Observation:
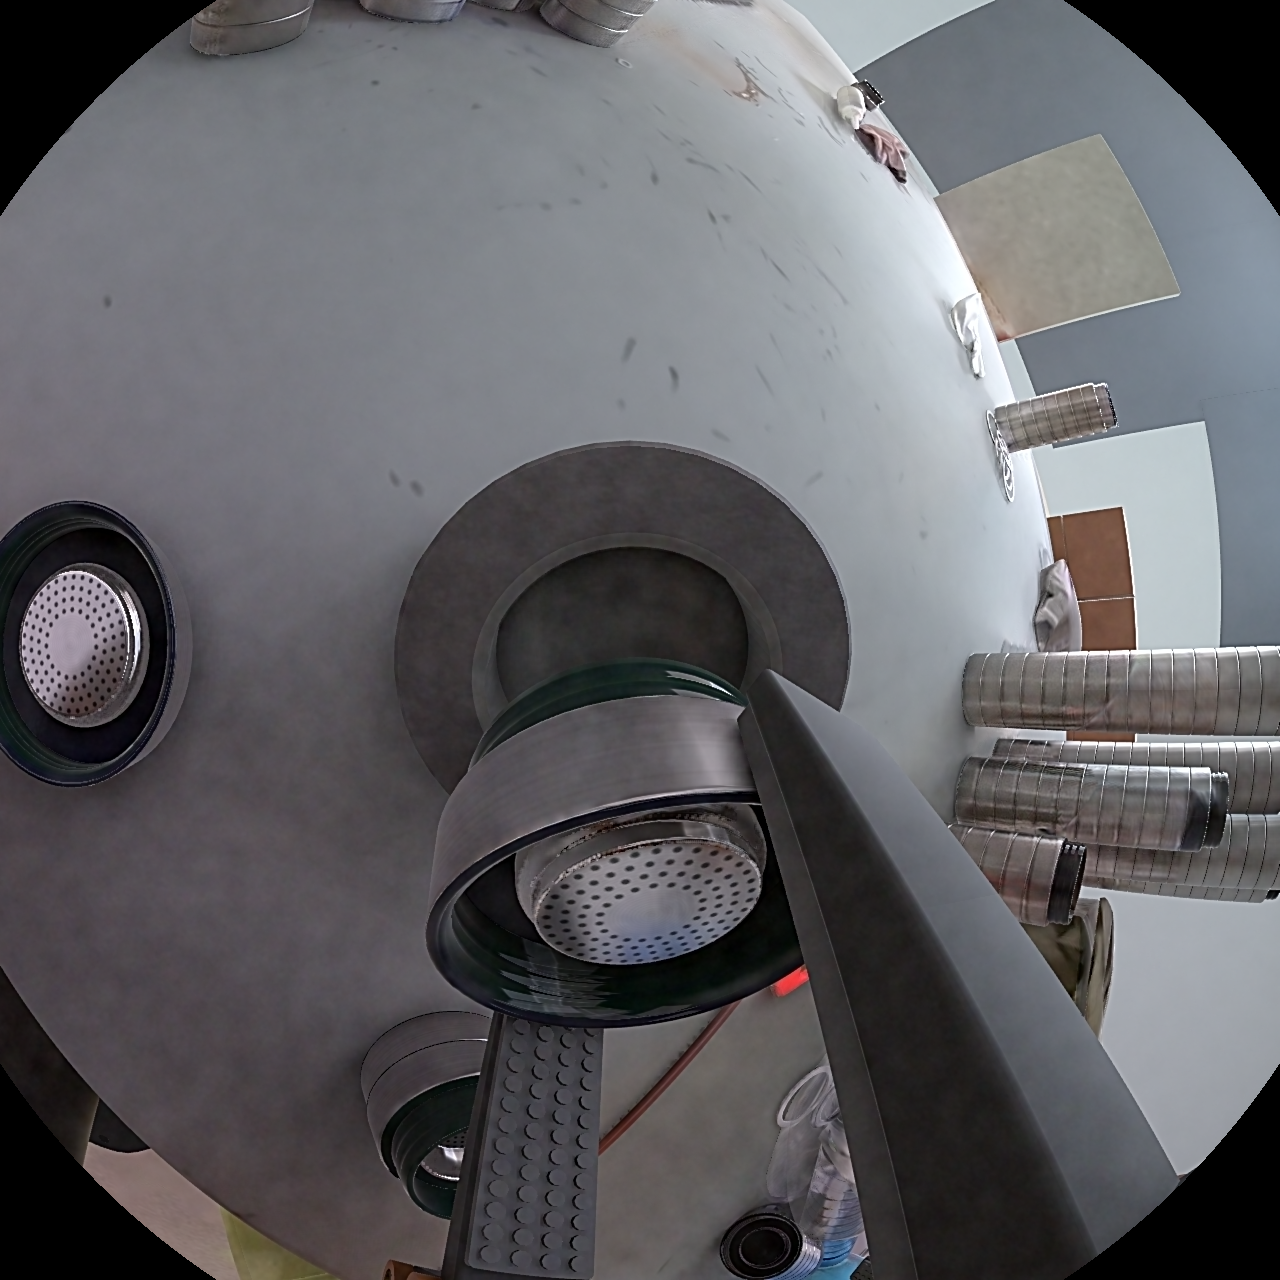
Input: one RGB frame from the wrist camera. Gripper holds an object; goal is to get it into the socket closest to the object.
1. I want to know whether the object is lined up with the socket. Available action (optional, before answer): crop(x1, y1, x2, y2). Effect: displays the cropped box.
crop(280, 380, 1040, 1140)
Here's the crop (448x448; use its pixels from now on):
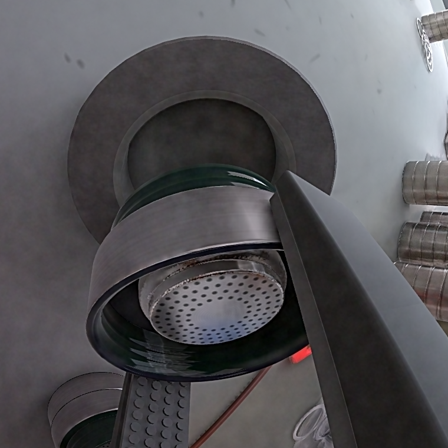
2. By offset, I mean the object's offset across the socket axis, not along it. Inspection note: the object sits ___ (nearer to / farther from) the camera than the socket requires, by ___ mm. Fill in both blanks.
Farther from, 12.9 mm
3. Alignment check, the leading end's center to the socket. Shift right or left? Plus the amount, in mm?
right, 4.5 mm
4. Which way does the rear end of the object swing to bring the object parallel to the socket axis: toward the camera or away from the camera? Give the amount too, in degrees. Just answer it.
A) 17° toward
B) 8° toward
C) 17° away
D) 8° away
B
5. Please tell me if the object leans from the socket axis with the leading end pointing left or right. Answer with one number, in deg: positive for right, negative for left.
-3
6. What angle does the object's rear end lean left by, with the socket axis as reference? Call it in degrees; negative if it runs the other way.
-3
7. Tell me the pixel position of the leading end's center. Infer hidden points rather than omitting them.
(202, 239)
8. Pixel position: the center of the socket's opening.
(206, 183)
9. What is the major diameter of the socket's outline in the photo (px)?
169 px
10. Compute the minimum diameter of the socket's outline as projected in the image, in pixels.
151 px
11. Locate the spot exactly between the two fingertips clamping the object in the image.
(221, 277)
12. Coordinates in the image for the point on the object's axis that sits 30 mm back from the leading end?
(219, 314)
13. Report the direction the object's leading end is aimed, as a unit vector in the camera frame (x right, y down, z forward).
[-0.17, -0.47, 0.87]
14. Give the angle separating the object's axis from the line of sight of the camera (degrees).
45°
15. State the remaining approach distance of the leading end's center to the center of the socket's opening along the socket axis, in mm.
14.8 mm
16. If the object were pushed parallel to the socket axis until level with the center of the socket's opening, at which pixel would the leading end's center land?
(199, 215)
